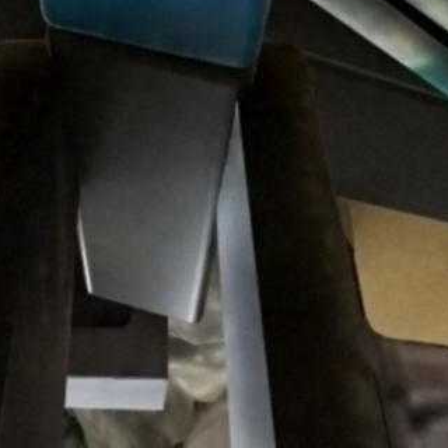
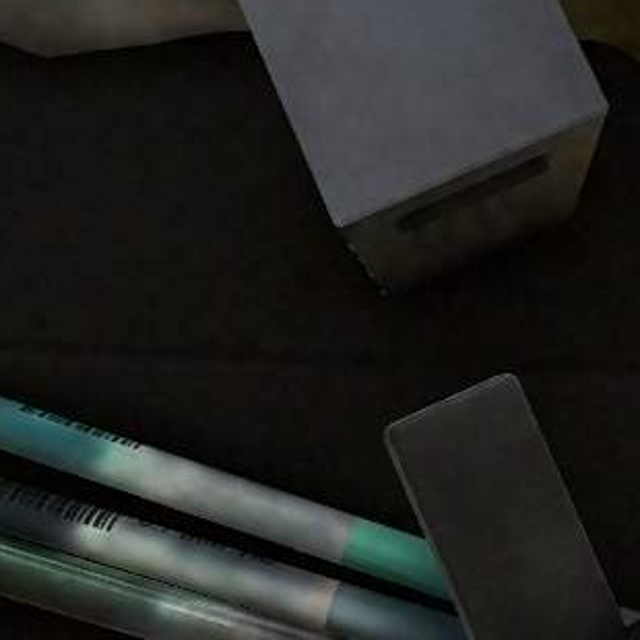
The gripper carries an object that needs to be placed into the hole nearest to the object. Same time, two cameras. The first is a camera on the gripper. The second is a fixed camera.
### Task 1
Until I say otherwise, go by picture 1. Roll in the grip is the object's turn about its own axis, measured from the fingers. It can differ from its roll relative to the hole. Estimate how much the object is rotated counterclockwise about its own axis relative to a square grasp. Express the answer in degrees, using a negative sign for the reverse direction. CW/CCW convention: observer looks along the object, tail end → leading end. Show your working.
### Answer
Across its leading end, its midline runs from (91, 273) to (205, 306)
Square in the fingers, that would run from (88, 287) to (206, 291)
So it's rolled about 14° clockwise
Answer: -14

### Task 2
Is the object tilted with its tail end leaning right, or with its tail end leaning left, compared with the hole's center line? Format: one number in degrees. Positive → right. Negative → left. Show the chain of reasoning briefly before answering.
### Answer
Leading end at (147, 289)
50 mm back along its center line: (151, 97)
If it were straight, that would be at (150, 136)
The difference has a component of 2.8 px right
At about 10.54 px/mm, that's 2.8 / 10.54 = 0.3 mm
Its tail end leans asin(0.3 / 50) = 0° that way
Answer: 0

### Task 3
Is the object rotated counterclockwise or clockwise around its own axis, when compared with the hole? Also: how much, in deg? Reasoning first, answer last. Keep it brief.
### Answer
Across its leading end, its midline runs from (91, 273) to (205, 306)
Matched to the hole, that would run from (88, 287) to (206, 290)
So it's rolled about 15° clockwise
Answer: Clockwise, 15 degrees

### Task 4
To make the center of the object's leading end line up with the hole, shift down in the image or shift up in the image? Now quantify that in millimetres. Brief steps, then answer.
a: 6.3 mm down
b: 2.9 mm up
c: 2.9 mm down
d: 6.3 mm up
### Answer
Leading end at (147, 289), hole at (69, 292)
Gap along the axis ≈ 24.2 mm
Pushed straight in, it lands at (146, 326)
Its miss has a component of 35.2 px down in the image
Scale that way ≈ 5.61 px/mm
Offset = 35.2 / 5.61 = 6.3 mm
Answer: d

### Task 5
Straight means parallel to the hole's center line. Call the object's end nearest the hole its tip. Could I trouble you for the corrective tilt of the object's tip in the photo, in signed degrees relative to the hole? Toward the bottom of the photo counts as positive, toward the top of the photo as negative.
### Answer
-5°

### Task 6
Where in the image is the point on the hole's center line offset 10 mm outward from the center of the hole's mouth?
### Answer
(64, 276)

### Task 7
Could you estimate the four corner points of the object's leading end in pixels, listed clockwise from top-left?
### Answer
(98, 252), (210, 284), (200, 329), (84, 294)

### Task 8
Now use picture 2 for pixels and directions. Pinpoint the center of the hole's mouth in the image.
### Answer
(474, 194)

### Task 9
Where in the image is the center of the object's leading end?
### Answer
(446, 399)

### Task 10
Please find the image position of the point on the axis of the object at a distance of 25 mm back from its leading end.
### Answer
(526, 583)

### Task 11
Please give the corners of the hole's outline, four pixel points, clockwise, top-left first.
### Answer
(392, 220), (554, 148), (550, 170), (399, 236)

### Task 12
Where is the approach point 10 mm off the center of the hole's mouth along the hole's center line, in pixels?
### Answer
(504, 260)

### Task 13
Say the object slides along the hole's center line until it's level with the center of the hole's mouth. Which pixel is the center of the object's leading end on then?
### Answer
(372, 229)

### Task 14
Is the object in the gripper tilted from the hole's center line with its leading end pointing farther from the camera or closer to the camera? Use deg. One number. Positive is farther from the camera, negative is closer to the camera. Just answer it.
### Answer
-5
